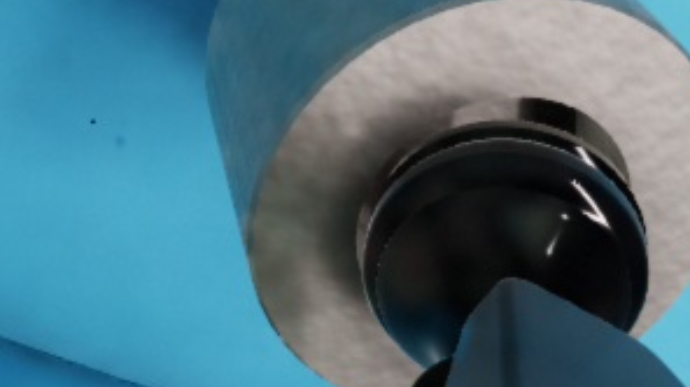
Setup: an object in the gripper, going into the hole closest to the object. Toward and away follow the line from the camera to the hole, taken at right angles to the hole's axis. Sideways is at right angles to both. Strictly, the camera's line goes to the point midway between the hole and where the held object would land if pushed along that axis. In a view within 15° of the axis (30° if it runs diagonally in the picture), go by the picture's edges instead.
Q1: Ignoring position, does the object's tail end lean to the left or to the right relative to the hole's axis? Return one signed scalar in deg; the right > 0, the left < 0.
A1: -17.7
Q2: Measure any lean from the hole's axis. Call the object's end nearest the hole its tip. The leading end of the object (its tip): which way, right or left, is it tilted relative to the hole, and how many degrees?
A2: Right, 17.7°
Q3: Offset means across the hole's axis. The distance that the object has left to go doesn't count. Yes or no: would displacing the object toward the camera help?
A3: No
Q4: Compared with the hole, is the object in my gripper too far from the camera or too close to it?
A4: It's too close to the camera.
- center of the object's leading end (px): (505, 233)
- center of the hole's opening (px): (495, 223)
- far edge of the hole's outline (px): (547, 317)
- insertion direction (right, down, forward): [-0.20, -0.53, 0.83]
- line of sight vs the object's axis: 34.2°
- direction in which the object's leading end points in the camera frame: [0.14, -0.54, 0.83]
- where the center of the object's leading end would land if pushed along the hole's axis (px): (491, 207)
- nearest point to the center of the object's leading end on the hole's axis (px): (509, 250)
